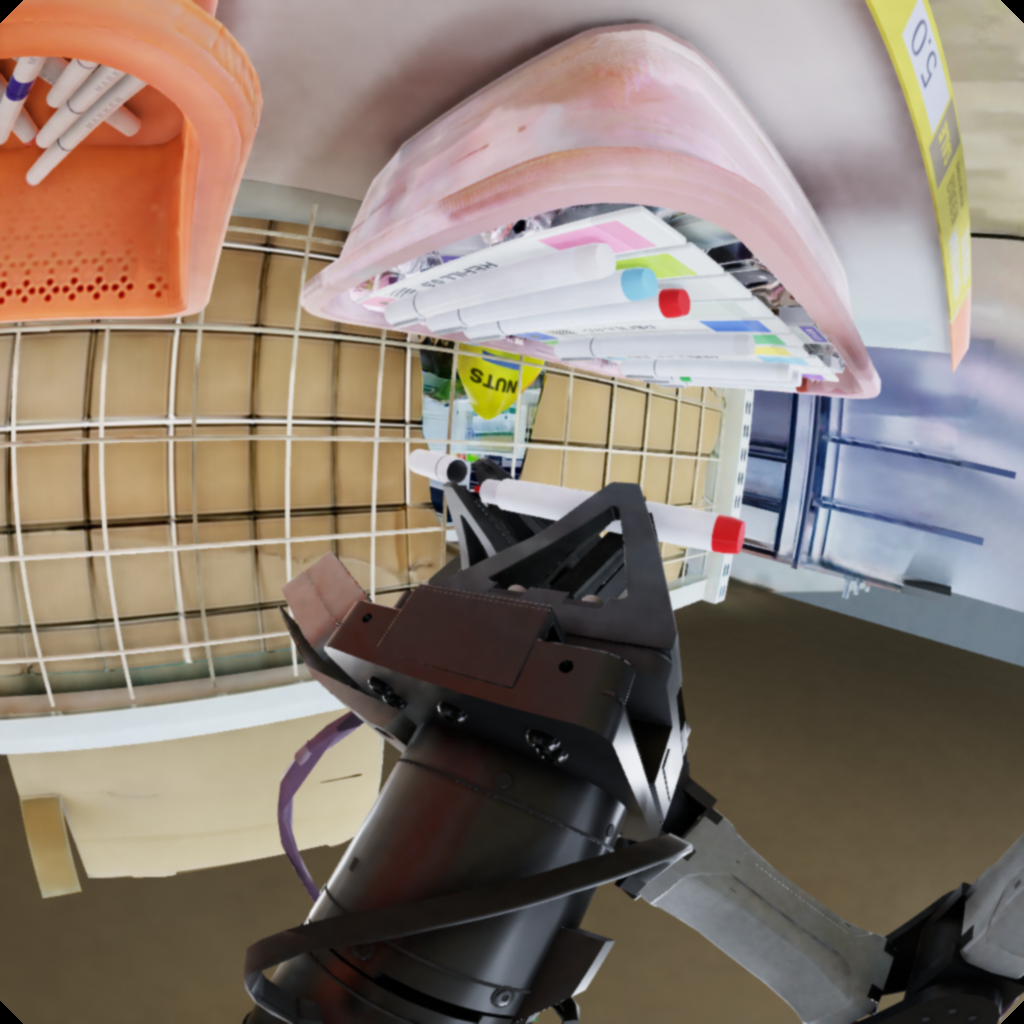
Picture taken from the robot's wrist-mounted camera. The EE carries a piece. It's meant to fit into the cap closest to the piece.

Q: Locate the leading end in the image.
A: [474, 488]
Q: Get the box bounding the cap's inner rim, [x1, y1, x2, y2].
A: [446, 459, 467, 483]
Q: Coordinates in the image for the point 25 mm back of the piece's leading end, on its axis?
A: [518, 496]
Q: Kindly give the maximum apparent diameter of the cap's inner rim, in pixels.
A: 24 px
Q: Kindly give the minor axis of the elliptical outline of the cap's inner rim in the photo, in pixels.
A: 20 px
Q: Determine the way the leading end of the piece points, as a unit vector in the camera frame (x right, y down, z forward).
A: [-0.78, -0.16, 0.61]
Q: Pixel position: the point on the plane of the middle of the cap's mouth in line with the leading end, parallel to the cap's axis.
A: [451, 481]
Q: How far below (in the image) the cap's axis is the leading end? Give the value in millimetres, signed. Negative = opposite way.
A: 5.3
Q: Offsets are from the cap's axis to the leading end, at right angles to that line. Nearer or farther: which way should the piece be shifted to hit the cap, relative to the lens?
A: Farther
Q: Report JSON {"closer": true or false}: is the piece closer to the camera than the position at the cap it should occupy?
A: {"closer": true}
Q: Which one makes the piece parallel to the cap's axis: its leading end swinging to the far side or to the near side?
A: Far side
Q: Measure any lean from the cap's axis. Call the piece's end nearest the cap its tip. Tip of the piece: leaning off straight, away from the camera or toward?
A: Toward
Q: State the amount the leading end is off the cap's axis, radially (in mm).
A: 5.6 mm
